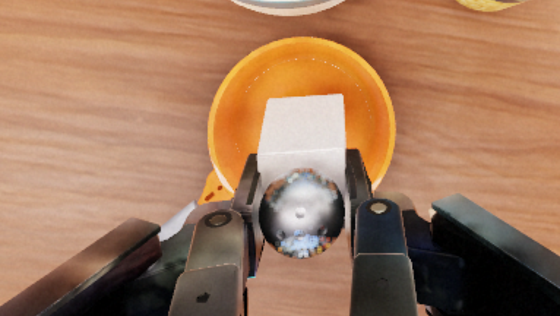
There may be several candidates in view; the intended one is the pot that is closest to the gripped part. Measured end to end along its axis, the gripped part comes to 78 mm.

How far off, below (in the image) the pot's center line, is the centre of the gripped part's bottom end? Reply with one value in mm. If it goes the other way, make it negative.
0
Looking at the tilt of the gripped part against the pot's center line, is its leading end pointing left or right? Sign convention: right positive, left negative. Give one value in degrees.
0
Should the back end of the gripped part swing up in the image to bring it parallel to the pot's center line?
Yes
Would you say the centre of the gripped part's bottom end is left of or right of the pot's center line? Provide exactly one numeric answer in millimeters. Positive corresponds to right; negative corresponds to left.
2
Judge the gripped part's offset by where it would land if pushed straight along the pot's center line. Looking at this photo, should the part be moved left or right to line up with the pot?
It should be moved left.
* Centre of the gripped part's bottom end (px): [307, 131]
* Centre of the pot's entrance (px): [303, 129]
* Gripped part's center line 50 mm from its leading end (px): [304, 184]
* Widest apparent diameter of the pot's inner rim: 179 px
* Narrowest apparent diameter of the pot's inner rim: 174 px
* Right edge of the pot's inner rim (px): [390, 129]
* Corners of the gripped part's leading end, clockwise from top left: [267, 97], [343, 92], [346, 163], [273, 169]
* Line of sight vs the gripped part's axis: 21°
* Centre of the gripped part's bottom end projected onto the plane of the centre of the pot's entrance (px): [308, 130]
